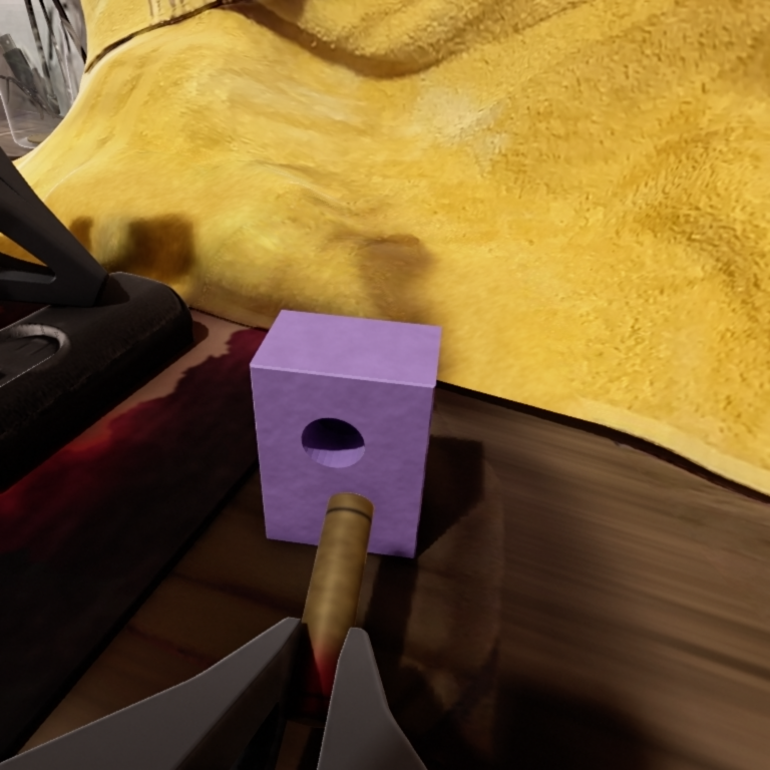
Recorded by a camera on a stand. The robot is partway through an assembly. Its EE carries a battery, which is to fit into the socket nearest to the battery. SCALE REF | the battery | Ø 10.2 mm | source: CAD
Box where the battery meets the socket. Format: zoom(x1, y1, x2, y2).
zoom(260, 330, 590, 660)
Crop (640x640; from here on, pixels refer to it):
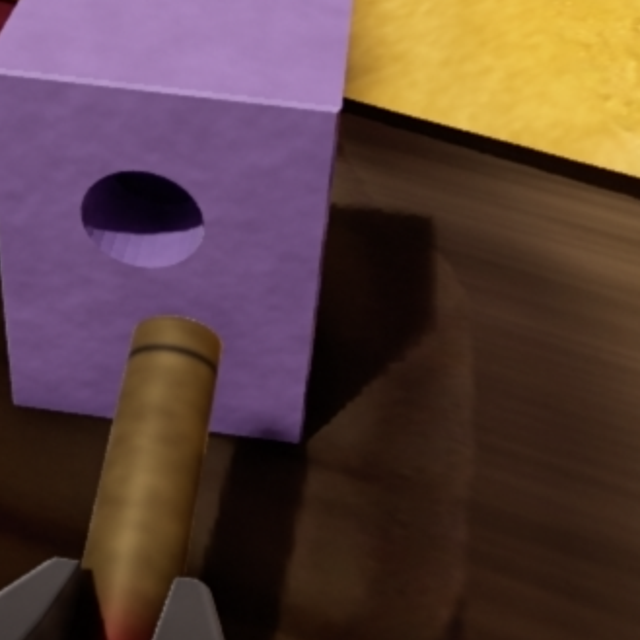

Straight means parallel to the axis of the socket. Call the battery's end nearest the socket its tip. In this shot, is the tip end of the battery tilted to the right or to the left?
It's tilted to the left.

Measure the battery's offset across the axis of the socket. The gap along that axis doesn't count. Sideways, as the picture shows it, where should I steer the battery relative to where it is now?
Further left

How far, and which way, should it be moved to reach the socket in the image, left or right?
7.7 mm left

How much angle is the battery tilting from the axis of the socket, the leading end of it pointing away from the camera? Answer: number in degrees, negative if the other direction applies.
-15.0

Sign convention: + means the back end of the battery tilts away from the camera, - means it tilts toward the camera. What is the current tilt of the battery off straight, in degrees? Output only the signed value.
+15.0

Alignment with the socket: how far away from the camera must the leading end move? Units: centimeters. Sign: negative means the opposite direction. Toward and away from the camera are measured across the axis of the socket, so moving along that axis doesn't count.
-0.03

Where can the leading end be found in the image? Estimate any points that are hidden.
[180, 327]

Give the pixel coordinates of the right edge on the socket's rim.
[202, 237]

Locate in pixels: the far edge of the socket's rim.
[130, 264]

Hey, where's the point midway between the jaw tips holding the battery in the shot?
[123, 626]

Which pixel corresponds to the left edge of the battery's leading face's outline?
[136, 317]

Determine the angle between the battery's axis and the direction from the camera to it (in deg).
61.5

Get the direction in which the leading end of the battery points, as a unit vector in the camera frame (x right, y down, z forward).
[0.13, -0.76, 0.64]

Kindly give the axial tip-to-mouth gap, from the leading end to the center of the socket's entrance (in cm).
1.54

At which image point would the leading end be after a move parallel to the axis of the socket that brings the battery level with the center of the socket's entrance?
[201, 238]
